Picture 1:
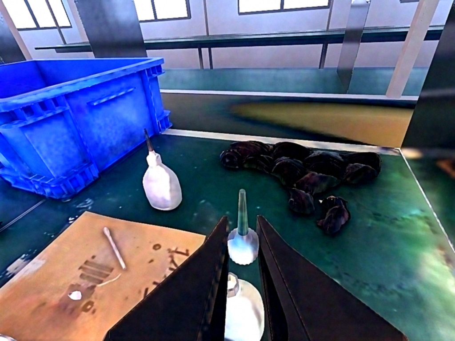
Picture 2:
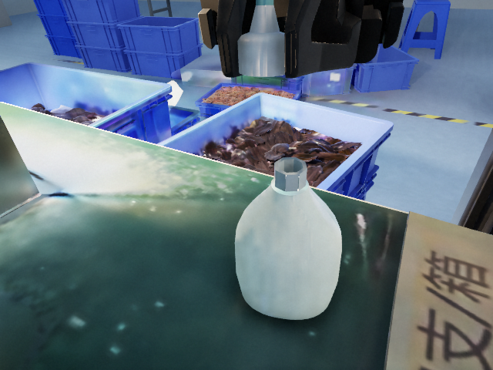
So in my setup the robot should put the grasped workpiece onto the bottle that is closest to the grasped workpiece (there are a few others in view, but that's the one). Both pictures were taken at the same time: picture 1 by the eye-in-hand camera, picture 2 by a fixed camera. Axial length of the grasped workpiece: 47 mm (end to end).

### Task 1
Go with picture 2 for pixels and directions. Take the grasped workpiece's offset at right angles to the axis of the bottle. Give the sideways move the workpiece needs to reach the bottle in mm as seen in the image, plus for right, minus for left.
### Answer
+9.3 mm

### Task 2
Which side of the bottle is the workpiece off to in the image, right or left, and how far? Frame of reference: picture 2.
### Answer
Left, 9.3 mm

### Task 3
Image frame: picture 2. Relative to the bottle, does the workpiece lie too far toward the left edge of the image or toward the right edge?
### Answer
It lies too far toward the left edge.

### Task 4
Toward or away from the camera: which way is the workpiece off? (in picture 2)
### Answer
Away from the camera

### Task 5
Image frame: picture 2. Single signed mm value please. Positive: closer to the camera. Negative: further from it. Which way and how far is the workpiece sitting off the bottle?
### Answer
-1.9

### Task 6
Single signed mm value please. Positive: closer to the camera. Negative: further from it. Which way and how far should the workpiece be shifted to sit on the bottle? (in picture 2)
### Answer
1.9

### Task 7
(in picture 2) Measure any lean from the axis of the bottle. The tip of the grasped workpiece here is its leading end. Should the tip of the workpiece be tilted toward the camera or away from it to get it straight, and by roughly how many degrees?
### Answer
Away from the camera, 8°

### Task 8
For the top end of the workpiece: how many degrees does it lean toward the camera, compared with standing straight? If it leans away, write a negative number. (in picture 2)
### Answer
-8°
